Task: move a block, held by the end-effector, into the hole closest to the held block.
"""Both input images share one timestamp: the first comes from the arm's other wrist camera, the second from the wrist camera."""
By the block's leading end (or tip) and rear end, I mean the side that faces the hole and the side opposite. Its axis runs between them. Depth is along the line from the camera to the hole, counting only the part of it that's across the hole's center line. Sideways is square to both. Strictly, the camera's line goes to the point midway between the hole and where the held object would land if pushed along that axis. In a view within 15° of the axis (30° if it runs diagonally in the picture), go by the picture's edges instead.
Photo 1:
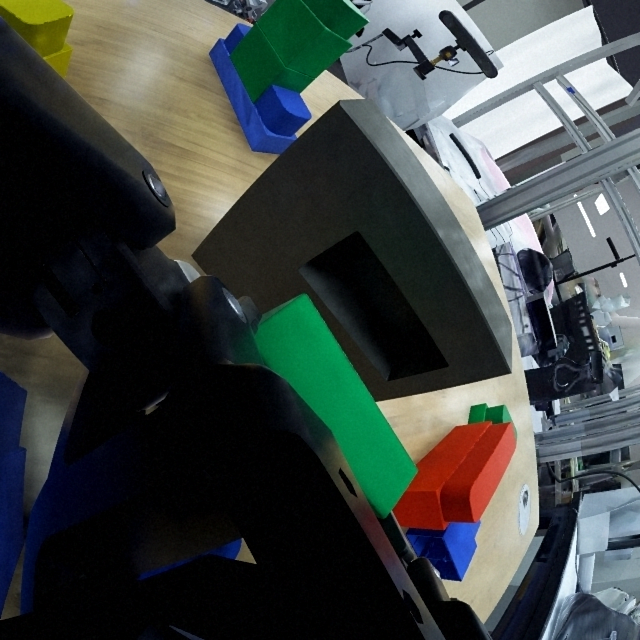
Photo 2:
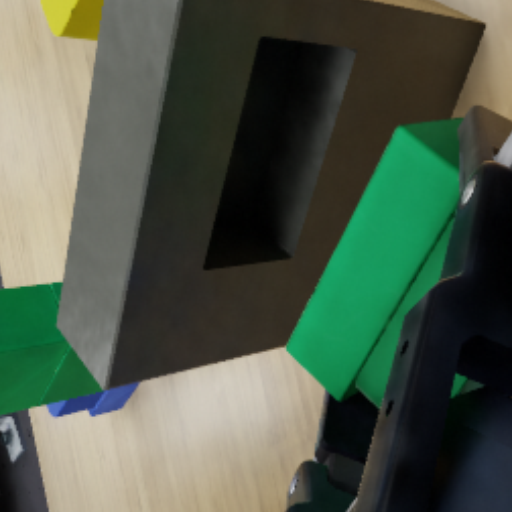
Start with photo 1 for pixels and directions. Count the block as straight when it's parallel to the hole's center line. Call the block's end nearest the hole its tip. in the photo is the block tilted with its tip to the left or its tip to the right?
right
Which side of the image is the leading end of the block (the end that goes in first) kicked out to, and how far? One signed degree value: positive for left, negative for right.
-13°
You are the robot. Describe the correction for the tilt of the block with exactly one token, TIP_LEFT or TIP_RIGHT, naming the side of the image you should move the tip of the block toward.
TIP_LEFT
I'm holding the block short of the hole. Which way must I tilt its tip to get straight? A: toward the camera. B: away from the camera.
B
